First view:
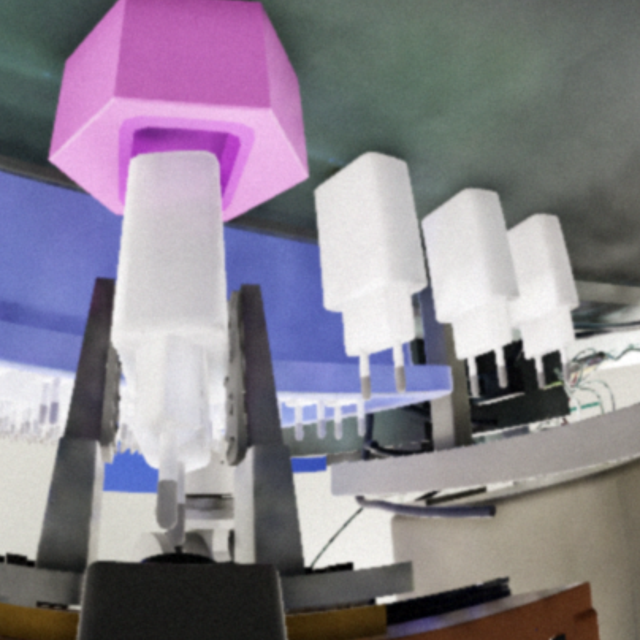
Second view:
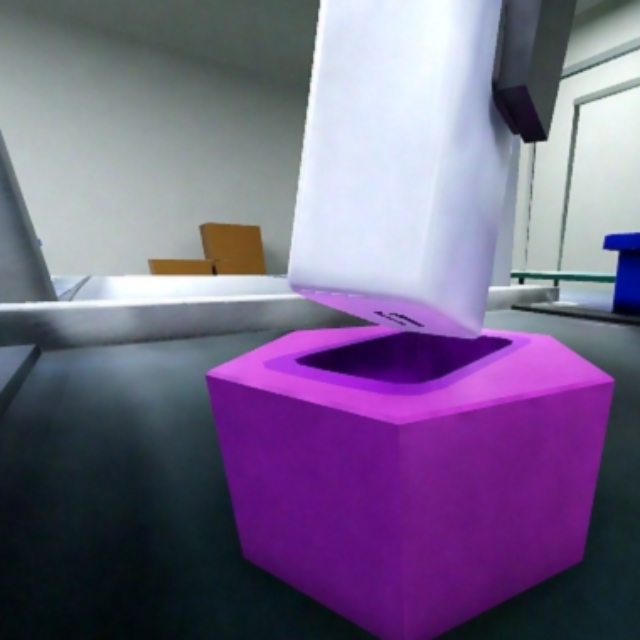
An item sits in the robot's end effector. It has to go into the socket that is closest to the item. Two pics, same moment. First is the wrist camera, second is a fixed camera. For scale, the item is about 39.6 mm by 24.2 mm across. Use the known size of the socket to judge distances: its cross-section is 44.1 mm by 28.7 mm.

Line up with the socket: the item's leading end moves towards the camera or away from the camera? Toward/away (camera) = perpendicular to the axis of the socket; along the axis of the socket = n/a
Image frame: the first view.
Towards
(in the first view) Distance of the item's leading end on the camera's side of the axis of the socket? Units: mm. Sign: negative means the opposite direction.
-5.7
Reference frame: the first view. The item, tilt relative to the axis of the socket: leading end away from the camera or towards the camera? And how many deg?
Away, 18°
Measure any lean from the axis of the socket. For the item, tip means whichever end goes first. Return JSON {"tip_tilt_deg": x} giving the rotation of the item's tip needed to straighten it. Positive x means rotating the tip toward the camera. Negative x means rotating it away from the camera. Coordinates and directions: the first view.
{"tip_tilt_deg": 18}
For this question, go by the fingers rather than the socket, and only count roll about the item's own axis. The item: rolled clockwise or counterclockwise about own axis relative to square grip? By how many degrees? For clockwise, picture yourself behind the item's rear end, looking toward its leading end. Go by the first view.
Counterclockwise, 8°
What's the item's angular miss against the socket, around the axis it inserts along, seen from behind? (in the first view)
11 degrees counterclockwise
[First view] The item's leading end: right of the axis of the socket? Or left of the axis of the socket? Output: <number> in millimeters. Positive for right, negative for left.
-0.3
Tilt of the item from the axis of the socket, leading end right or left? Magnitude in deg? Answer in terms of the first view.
Left, 1°
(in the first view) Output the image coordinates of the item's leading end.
[178, 200]
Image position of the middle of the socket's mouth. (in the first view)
[180, 171]
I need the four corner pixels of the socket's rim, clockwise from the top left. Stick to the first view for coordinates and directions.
[131, 124], [244, 132], [219, 207], [128, 202]
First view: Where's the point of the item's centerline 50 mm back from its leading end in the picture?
[175, 355]
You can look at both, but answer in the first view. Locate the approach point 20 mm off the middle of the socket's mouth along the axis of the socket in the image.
[178, 236]
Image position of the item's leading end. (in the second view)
[401, 320]
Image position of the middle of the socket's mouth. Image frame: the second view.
[418, 348]
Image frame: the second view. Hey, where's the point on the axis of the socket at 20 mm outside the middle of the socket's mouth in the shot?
[417, 242]
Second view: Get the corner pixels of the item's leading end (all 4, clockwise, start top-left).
[270, 286], [424, 302], [485, 341], [390, 329]
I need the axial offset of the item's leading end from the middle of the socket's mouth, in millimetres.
6.4 mm
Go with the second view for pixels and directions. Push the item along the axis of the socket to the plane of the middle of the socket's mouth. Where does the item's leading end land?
[402, 354]
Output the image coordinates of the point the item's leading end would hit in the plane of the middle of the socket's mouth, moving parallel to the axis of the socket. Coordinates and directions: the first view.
[179, 181]
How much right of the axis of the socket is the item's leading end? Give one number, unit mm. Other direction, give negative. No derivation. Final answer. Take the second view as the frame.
-3.1
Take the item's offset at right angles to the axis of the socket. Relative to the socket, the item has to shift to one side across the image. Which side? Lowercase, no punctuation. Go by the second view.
right
